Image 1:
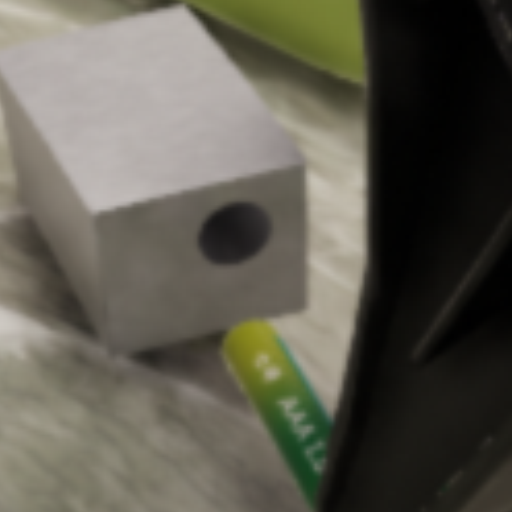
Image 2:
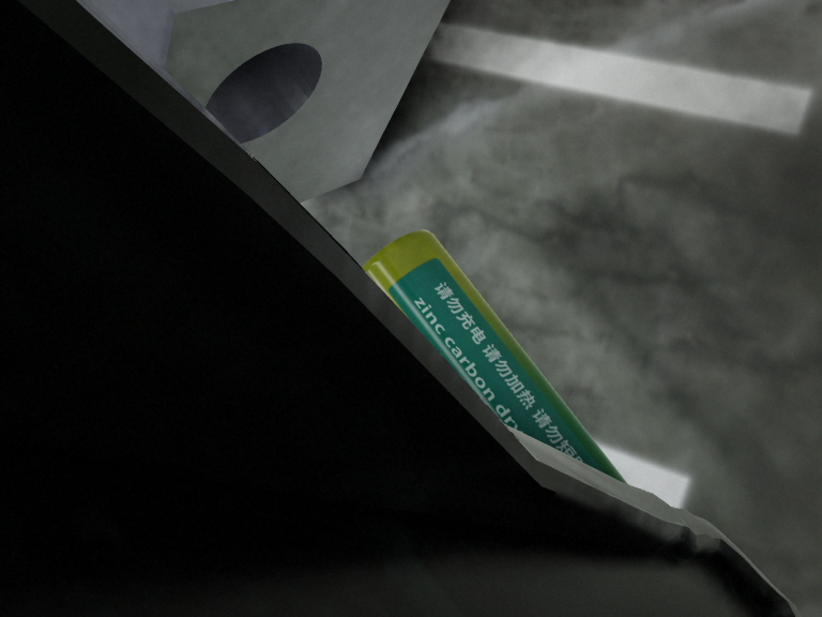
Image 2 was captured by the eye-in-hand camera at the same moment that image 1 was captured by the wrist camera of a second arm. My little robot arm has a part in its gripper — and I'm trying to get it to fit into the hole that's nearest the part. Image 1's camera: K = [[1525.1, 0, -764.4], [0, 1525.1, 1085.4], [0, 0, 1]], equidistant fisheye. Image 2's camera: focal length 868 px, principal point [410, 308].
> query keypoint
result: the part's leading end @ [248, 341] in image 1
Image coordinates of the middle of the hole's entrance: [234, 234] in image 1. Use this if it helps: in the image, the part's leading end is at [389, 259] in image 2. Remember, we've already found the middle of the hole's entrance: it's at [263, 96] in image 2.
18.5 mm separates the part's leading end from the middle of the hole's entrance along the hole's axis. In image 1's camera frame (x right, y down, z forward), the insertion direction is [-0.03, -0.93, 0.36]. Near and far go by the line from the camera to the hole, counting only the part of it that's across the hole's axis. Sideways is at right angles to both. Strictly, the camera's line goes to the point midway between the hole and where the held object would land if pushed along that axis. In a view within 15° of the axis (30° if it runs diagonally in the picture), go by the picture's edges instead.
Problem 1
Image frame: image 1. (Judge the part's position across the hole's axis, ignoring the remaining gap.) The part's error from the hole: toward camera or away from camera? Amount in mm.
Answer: Away from camera, 2.2 mm.

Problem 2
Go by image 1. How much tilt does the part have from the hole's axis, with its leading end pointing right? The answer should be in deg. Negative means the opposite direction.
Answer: -2

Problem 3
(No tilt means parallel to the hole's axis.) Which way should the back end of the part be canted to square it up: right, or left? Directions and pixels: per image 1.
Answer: It should be canted left.

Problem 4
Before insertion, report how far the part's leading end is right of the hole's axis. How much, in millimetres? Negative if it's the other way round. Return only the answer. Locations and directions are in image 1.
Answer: -7.7

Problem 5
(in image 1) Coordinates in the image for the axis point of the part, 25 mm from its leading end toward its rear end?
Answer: [318, 458]

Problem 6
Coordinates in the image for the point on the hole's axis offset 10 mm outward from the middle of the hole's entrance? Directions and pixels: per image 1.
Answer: [261, 274]

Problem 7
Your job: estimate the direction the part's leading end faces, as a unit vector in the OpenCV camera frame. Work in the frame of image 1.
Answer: [-0.05, -0.92, 0.38]

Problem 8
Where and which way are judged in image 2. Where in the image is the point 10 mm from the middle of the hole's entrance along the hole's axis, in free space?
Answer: [321, 173]

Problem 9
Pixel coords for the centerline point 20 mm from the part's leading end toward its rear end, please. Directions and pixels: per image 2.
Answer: [509, 418]

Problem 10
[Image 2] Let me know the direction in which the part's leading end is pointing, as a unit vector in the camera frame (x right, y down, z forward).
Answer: [-0.58, -0.77, 0.25]

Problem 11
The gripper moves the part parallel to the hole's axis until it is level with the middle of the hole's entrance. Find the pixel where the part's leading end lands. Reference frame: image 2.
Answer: [288, 125]

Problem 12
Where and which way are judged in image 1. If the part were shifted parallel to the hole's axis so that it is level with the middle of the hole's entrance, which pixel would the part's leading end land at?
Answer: [202, 263]

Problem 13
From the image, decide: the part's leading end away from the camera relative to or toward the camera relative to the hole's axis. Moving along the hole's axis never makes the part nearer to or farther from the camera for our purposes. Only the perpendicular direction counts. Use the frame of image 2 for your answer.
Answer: Away

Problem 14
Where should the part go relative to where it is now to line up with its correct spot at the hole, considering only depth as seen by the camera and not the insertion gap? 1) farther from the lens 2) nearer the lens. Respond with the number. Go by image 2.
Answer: 2

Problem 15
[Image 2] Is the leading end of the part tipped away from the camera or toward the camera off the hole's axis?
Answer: Away

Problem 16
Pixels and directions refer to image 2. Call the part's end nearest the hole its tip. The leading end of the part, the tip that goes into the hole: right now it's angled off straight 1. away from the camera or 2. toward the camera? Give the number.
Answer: 1
